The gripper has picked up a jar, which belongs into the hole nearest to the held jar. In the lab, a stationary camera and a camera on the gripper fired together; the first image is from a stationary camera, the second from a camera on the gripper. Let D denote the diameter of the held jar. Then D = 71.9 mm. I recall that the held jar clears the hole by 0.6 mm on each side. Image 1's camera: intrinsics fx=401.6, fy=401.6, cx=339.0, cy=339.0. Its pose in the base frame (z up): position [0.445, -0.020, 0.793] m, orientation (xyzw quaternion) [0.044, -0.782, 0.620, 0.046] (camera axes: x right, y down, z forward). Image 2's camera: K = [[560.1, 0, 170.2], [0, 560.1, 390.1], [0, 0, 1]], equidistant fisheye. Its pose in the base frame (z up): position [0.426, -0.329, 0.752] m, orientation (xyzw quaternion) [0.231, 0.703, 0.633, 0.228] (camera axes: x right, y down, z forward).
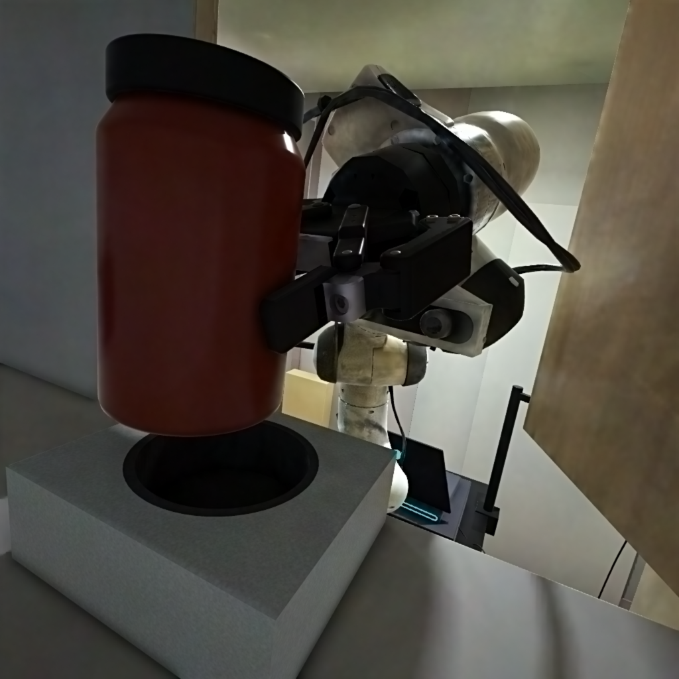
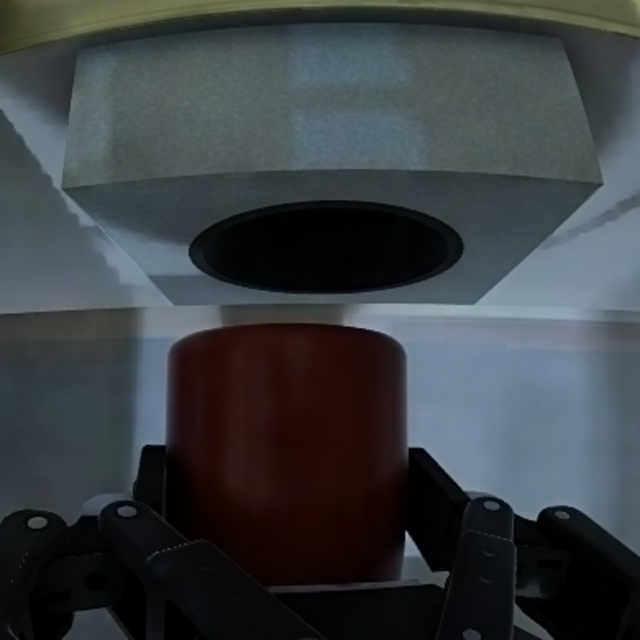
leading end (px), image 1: (196, 400)
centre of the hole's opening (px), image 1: (227, 455)
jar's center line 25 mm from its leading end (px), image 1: (199, 343)
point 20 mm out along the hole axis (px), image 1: (230, 413)
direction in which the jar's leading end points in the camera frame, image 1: [-0.13, 0.96, 0.23]
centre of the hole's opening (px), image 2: (326, 258)
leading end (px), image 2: (286, 344)
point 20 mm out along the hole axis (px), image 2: (328, 323)
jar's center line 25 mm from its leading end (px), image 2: (286, 428)
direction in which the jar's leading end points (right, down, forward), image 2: [0.02, -1.00, 0.09]
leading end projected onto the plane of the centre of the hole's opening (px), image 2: (285, 265)
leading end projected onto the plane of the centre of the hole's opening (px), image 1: (194, 452)

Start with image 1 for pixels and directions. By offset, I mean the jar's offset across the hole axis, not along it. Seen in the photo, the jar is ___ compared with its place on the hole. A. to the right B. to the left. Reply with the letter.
B

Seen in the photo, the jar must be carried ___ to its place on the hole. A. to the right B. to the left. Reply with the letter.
A

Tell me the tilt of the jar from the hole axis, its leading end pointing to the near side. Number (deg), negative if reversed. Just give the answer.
0

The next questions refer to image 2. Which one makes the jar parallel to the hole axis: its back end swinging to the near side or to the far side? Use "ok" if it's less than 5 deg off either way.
ok
